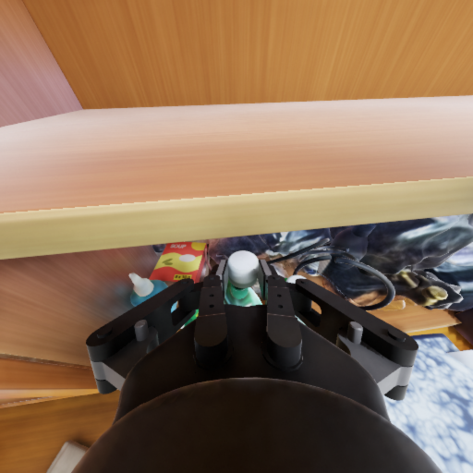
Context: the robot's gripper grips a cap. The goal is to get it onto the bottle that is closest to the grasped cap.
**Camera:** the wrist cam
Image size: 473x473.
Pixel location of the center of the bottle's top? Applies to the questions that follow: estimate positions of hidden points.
(239, 282)
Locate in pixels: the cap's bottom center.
(243, 275)
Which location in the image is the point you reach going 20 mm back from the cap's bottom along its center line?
(243, 262)
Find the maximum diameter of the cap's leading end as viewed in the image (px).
29 px
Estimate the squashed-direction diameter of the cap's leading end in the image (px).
24 px
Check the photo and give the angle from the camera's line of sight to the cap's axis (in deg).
38 degrees
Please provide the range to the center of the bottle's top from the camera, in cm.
19.8 cm
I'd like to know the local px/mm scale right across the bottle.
0.8
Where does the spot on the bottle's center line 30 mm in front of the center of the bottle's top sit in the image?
(239, 269)
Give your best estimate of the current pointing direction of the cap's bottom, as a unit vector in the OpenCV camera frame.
[0.02, 0.79, 0.61]
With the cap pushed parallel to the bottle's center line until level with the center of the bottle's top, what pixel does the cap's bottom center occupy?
(242, 288)
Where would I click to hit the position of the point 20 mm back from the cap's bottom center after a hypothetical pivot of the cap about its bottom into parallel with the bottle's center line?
(243, 265)
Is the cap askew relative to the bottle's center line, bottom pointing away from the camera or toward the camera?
Toward
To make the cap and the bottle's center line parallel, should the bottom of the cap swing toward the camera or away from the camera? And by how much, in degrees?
Away, 8 degrees
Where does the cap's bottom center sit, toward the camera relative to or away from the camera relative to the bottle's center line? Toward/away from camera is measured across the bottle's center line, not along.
Toward
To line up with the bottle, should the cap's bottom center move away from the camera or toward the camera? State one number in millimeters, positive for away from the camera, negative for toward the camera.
+7.2
